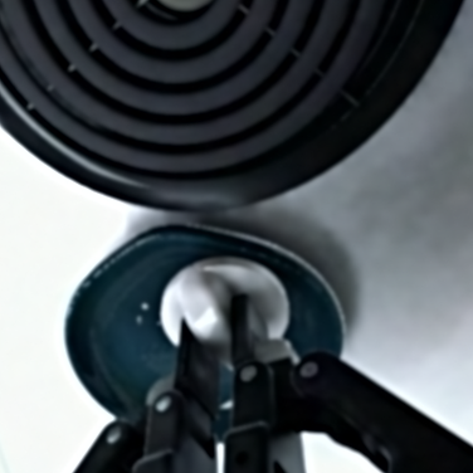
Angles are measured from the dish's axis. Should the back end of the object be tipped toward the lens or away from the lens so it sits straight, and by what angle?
Toward the lens, 4°

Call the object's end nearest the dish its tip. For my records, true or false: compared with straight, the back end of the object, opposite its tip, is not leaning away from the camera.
False

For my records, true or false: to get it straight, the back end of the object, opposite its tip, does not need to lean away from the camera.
True

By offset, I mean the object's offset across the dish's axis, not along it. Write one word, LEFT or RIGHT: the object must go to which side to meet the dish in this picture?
LEFT

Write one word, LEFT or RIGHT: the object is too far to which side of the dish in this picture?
RIGHT

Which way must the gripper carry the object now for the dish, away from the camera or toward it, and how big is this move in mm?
Away from the camera, 33 mm.

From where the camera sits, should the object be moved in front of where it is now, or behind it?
behind
